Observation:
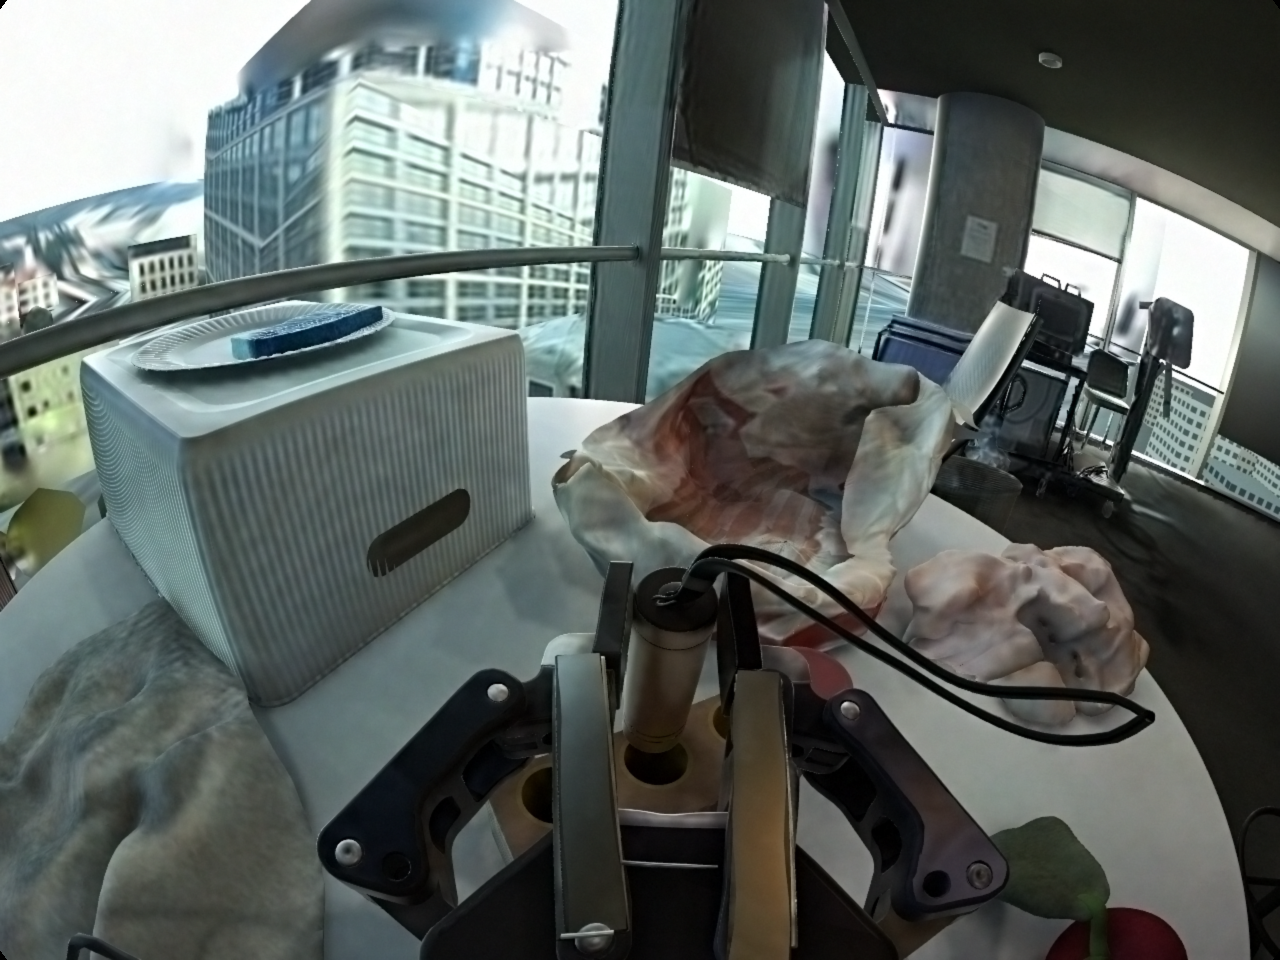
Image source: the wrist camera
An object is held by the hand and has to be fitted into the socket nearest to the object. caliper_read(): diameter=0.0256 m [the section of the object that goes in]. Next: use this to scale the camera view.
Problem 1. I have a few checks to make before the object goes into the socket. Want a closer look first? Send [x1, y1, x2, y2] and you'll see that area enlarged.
[490, 540, 850, 900]
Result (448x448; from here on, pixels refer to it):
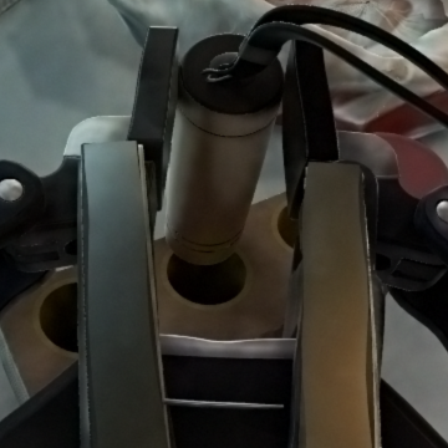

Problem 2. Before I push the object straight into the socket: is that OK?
Not yet. Tilt the object's back end 12 degrees away from the viewer, pivoting on its bottom. Shift the object 4.1 mm to the right and 12.3 mm toward the viewer. Then guide it straight in.

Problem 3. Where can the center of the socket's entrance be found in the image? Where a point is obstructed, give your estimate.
(206, 271)

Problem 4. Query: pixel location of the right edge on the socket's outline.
(246, 279)

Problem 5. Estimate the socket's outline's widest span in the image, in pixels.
80 px

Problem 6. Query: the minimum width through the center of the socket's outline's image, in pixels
63 px

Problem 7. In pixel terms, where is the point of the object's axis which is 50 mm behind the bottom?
(217, 155)

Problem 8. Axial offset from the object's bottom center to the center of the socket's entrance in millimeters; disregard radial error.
5.4 mm

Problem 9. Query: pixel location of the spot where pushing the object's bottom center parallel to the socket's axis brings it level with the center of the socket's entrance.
(200, 241)
